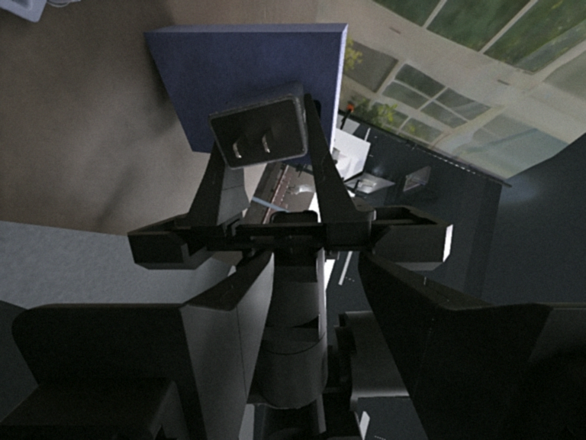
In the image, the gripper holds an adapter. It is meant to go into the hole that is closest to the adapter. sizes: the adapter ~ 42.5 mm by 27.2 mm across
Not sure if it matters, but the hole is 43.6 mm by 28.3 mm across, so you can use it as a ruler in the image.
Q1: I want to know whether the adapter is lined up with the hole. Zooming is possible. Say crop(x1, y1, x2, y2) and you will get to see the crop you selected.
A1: crop(190, 40, 370, 220)
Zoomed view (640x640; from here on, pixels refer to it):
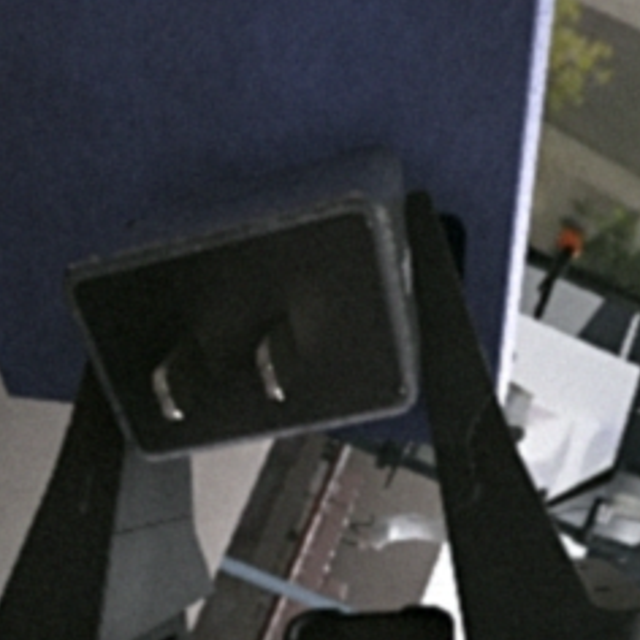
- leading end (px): (297, 254)
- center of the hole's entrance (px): (352, 286)
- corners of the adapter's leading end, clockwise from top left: (162, 199), (396, 137), (424, 305), (214, 351)
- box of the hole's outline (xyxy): [236, 201, 467, 364]
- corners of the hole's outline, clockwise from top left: (236, 201), (467, 214), (458, 364), (257, 345)
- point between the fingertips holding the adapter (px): (289, 208)
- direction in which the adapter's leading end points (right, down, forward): [0.07, -0.62, 0.78]
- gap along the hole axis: 7 mm
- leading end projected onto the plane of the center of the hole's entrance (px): (309, 238)

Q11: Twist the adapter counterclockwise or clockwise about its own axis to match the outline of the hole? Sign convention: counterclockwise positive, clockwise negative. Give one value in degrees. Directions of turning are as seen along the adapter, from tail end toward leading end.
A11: -13

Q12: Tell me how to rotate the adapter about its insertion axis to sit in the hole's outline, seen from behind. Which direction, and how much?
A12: Clockwise, 13 degrees

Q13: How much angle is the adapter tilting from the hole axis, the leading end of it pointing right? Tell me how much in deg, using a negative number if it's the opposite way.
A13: -10

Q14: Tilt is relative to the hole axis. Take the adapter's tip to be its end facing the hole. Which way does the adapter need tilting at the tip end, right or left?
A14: Right

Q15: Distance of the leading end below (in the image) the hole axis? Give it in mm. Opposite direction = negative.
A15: -8

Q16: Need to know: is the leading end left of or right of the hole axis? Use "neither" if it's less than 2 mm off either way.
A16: left

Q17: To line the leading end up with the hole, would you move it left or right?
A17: right

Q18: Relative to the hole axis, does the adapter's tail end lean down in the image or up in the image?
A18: up

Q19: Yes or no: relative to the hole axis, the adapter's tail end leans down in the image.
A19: no
